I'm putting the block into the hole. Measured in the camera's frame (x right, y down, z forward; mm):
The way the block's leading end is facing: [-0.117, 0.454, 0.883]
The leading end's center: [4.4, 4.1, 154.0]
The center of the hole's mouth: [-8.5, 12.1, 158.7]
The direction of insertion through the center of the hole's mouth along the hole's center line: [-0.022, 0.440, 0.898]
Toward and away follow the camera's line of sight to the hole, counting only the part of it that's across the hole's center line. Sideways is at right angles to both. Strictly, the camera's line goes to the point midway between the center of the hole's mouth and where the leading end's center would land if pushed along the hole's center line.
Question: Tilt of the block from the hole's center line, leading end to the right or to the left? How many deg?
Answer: Left, 5 degrees
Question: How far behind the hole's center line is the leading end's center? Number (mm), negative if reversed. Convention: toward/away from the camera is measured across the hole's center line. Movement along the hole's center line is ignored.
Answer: 5.4
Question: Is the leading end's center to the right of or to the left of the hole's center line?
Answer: Right
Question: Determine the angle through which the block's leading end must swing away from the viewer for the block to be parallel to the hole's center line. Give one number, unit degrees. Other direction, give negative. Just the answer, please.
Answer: 1
